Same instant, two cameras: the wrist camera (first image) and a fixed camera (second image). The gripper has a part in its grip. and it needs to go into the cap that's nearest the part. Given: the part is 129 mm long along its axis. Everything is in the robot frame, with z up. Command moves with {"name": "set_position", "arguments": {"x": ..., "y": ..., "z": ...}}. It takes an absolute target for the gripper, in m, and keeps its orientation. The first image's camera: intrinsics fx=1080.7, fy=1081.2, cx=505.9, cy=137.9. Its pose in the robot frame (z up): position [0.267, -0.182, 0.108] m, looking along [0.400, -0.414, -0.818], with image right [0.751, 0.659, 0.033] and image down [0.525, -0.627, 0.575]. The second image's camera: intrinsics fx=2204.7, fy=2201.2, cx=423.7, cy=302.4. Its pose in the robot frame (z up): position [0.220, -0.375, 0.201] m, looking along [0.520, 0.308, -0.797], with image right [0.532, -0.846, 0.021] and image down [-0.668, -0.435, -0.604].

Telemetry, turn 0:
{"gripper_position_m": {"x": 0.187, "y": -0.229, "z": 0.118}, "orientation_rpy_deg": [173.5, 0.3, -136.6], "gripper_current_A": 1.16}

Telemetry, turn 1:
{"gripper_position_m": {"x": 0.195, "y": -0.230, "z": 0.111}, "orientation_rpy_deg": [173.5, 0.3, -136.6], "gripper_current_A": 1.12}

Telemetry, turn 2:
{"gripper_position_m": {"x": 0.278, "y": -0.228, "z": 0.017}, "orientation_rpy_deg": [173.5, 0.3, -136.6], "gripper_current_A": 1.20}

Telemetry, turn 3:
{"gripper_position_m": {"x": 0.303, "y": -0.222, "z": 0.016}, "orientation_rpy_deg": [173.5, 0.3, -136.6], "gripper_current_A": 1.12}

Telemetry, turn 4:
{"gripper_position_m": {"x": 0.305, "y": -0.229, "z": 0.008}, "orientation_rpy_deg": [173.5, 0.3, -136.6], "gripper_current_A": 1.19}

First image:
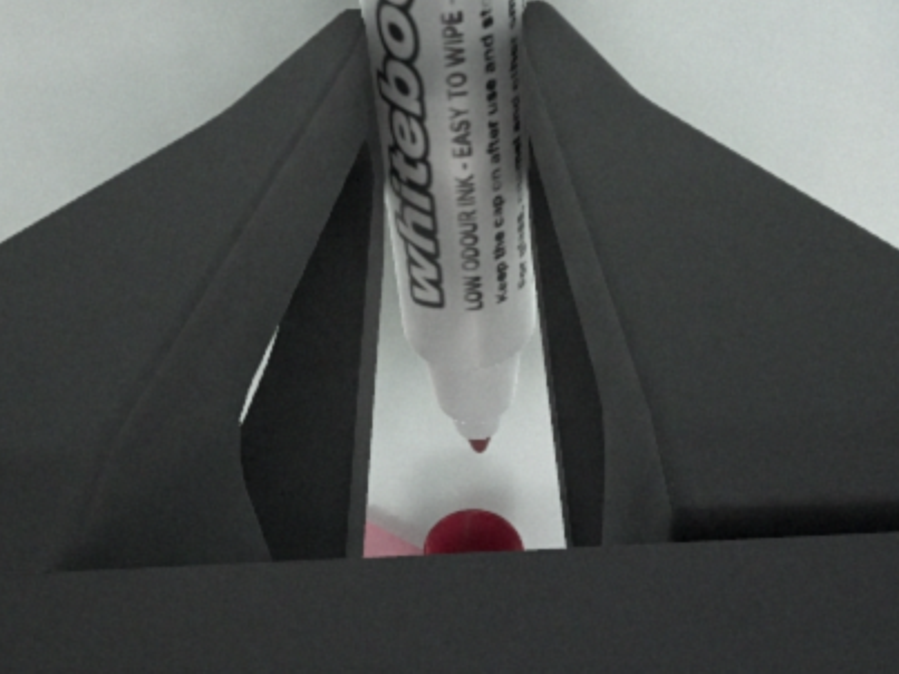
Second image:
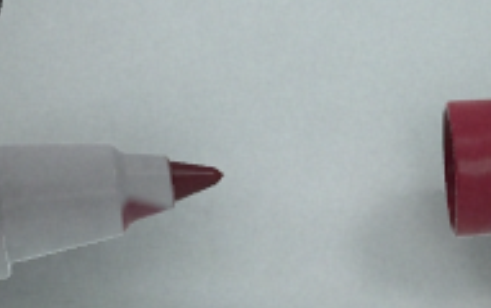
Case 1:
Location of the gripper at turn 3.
{"x": 0.303, "y": -0.222, "z": 0.016}
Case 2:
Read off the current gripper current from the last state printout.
1.19 A
